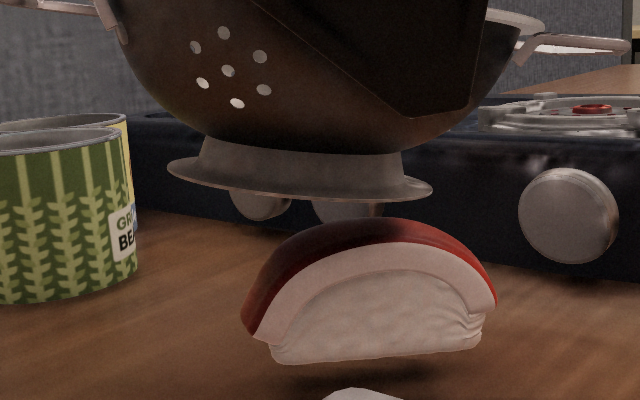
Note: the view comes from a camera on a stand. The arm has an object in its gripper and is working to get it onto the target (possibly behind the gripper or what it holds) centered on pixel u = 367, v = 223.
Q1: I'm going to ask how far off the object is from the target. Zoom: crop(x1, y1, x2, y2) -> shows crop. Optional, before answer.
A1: crop(90, 0, 460, 370)
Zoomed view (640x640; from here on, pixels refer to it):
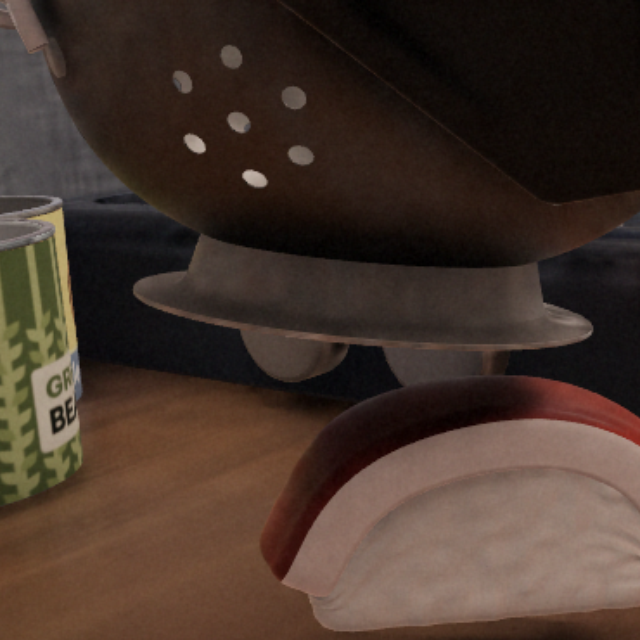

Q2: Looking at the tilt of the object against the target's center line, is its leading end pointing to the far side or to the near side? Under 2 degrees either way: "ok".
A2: near side

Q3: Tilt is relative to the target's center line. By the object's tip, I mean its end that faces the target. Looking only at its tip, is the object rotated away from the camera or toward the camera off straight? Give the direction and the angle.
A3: Toward the camera, 3°

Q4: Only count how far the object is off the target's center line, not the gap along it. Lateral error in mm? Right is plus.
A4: -15.0 mm

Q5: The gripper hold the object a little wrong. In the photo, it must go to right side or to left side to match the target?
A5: Right side

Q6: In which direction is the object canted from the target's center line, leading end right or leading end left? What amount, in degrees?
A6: left, 9 degrees

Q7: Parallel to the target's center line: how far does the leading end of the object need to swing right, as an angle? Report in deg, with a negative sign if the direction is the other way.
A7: 9
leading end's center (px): (364, 309)
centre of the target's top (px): (480, 386)
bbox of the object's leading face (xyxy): [133, 275, 592, 355]
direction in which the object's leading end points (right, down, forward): [-0.09, 0.98, 0.18]
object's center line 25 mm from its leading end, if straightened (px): (350, 119)
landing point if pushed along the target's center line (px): (370, 397)
